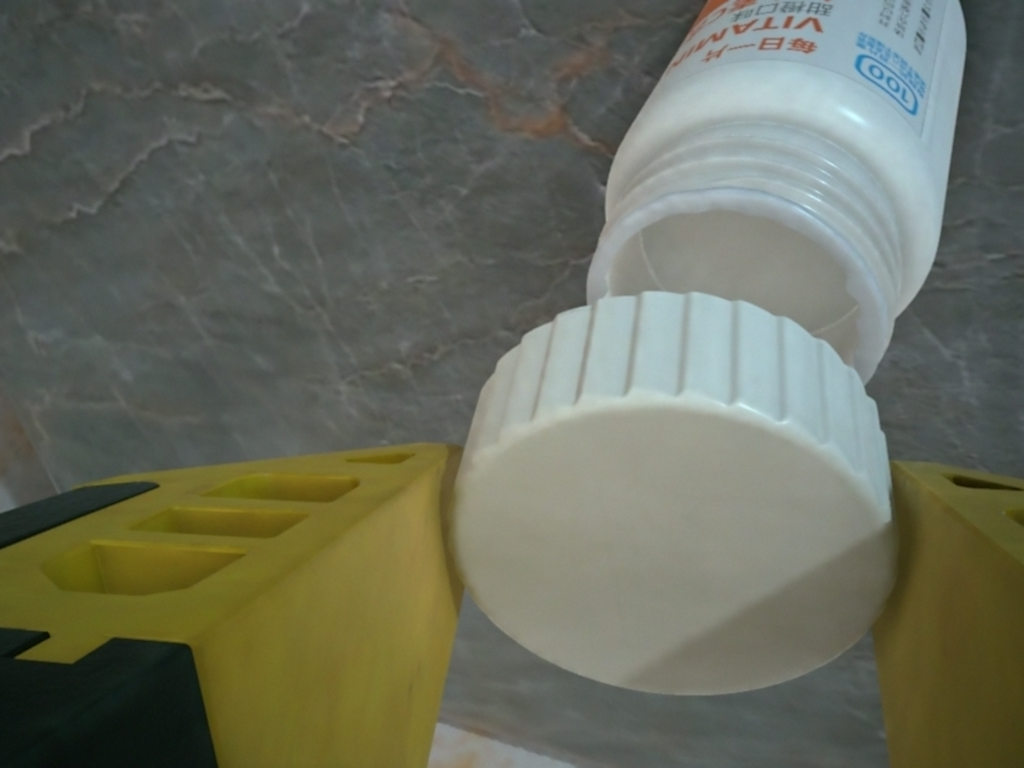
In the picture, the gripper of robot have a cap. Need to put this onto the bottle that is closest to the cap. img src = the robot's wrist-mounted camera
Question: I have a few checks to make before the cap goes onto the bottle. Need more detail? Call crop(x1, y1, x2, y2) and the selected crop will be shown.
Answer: crop(380, 50, 990, 660)
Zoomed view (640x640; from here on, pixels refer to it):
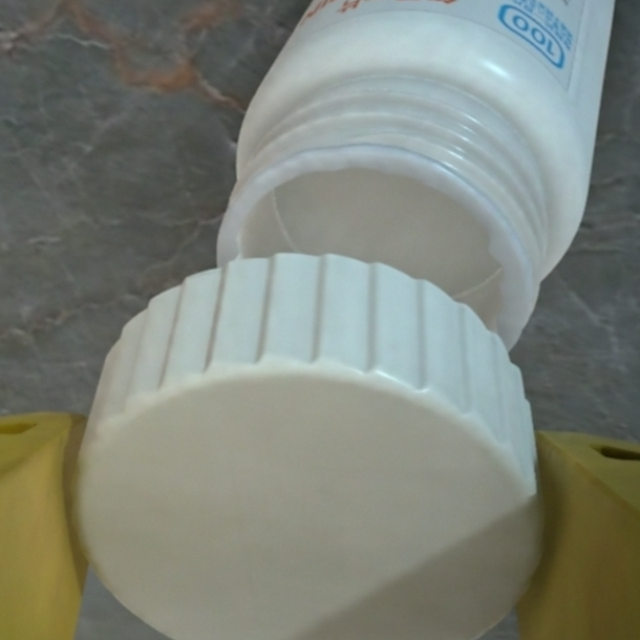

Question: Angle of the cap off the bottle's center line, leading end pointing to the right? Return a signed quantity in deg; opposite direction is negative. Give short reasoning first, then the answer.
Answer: Leading end at (305, 428)
10 mm back along its center line: (300, 503)
If it were straight, that would be at (279, 503)
The difference has a component of 19.6 px to the right
At about 11.06 px/mm, that's 19.6 / 11.06 = 1.8 mm
Its rear end leans asin(1.8 / 10) = 10° that way, so its leading end points to the left
Answer: -10

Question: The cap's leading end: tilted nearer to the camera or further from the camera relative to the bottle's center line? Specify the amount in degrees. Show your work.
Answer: If it were straight, the cap would be seen about 47° from end-on
It's seen about 43° from end-on
Its rear end leans 47 - 43 = 4° nearer to the camera, so its leading end points further from the camera
Answer: further, 4°

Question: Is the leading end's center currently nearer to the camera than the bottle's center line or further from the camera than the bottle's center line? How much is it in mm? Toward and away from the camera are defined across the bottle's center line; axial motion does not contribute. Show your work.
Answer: Leading end at (305, 428), bottle at (363, 288)
Gap along the axis ≈ 23.6 mm
Pushed straight on, it lands at (356, 284)
Its miss has a component of 1.3 px nearer to the camera
Scale that way ≈ 6.86 px/mm
Offset = 1.3 / 6.86 = 0.2 mm
Answer: nearer, 0.2 mm
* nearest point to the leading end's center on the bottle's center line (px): (313, 432)
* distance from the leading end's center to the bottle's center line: 0.9 mm
